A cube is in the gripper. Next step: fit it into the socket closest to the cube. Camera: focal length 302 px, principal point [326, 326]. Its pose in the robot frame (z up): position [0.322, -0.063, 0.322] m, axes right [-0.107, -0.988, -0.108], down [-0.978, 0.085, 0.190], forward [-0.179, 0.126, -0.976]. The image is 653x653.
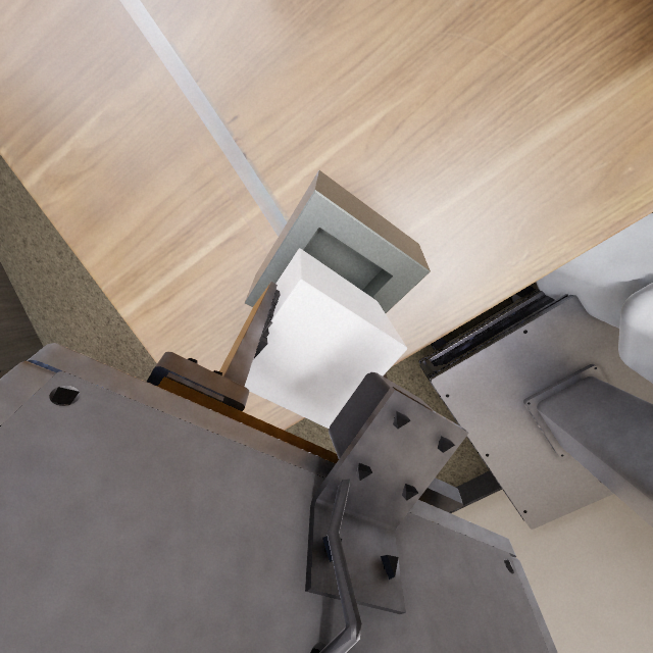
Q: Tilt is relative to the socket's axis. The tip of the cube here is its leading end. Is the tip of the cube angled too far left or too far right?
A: Too far left

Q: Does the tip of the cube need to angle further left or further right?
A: Further right

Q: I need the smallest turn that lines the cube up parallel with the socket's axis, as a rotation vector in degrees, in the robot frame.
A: [-8, -14, -5]

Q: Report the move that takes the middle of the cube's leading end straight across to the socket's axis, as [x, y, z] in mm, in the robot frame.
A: [1.0, -12.6, 0.6]

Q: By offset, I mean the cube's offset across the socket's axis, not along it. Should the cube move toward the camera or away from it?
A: toward

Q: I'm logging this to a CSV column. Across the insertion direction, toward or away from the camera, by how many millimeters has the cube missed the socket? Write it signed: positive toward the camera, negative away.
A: -4

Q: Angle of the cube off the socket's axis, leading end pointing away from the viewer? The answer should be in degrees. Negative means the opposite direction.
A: 16

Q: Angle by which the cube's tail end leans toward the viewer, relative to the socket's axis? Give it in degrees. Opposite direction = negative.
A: 16

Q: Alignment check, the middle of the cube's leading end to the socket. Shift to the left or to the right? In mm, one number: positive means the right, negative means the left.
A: 12

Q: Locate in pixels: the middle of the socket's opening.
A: [331, 284]

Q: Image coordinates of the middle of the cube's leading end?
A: [312, 313]

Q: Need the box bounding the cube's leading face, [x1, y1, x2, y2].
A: [247, 247, 377, 367]

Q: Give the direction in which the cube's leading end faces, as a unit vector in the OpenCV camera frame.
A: [-0.09, -0.44, 0.89]

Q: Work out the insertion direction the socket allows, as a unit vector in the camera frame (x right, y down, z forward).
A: [0.04, -0.67, 0.75]

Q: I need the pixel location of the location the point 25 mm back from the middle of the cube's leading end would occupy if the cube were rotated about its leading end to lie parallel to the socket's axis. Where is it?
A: [310, 338]

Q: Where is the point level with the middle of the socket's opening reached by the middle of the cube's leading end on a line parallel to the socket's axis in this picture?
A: [315, 287]
